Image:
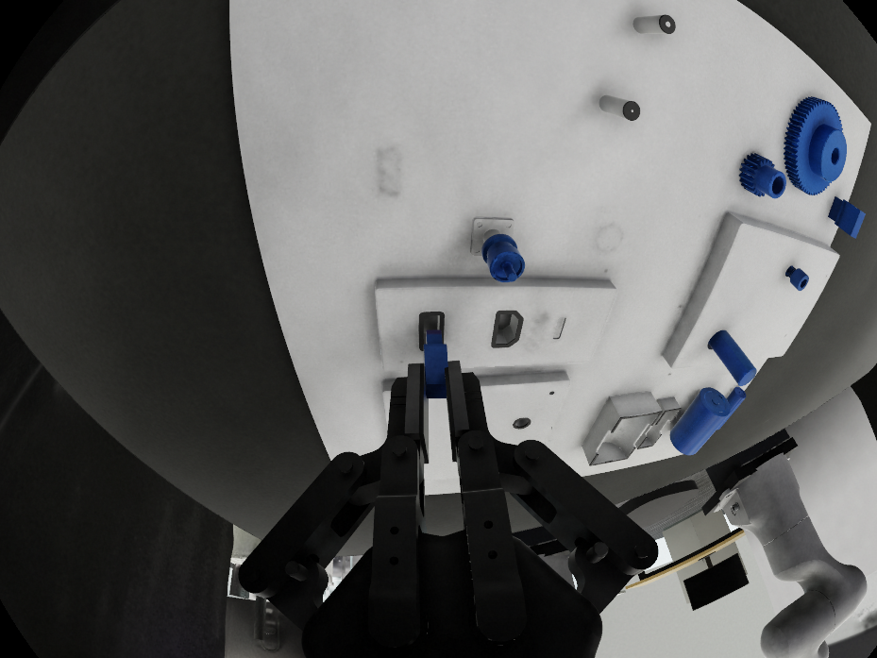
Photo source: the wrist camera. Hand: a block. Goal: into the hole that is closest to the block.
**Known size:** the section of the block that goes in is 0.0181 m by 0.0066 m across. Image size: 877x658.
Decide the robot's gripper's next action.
Swing the block's back end 4° toward the viewer, pivoting on its leading end. Then guide it straight in.

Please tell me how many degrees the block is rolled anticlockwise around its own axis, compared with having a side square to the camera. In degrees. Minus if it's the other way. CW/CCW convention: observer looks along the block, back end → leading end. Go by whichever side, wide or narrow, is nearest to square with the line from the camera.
-5

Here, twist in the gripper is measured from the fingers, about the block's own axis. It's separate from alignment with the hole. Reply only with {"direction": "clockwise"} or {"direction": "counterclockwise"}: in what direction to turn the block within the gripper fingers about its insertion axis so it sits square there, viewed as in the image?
{"direction": "counterclockwise"}

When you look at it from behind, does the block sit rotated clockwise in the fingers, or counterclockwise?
clockwise
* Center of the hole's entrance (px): (431, 332)
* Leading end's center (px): (433, 343)
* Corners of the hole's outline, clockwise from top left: (423, 315), (440, 315), (439, 347), (423, 347)
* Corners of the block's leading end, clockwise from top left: (426, 329), (441, 329), (439, 357), (425, 357)
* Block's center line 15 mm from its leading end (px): (435, 369)
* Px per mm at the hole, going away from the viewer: 1.6
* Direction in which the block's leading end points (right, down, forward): [-0.09, -0.72, 0.69]
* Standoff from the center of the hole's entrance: 8.4 mm
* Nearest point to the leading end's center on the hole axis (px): (432, 344)
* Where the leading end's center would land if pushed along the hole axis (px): (431, 332)
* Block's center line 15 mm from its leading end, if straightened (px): (435, 367)
